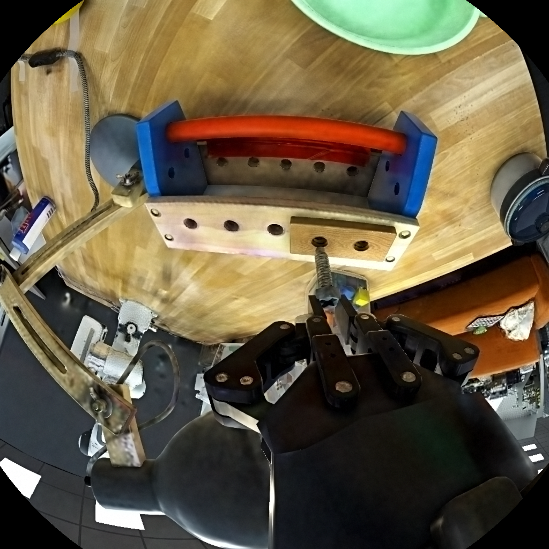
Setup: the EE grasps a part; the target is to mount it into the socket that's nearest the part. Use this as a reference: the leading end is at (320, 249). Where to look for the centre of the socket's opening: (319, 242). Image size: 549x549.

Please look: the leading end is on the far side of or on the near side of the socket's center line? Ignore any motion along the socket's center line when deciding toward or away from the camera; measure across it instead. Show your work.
Leading end at (320, 249), socket at (319, 242)
Gap along the axis ≈ 3.3 mm
Pushed straight in, it lands at (320, 246)
Its miss has a component of 4.0 px to the far side
Scale that way ≈ 0.75 px/mm
Offset = 4.0 / 0.75 = 5.3 mm
Answer: Far side

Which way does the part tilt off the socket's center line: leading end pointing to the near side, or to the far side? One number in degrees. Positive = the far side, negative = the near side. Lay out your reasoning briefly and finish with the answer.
Leading end at (320, 249)
50 mm back along its center line: (327, 302)
If it were straight, that would be at (318, 303)
The difference has a component of 0.9 px to the near side
At about 0.58 px/mm, that's 0.9 / 0.58 = 1.6 mm
Its rear end leans asin(1.6 / 50) = 2° that way, so its leading end points to the far side
Answer: 2

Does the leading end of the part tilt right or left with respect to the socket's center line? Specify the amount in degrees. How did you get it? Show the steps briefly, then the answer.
Leading end at (320, 249)
50 mm back along its center line: (327, 302)
If it were straight, that would be at (318, 303)
The difference has a component of 9.7 px right
At about 1.36 px/mm, that's 9.7 / 1.36 = 7.1 mm
Its rear end leans asin(7.1 / 50) = 8° that way, so its leading end points left
Answer: Left, 8°

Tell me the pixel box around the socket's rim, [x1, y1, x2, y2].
[311, 237, 327, 247]

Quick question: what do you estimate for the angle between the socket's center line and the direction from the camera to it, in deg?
50°
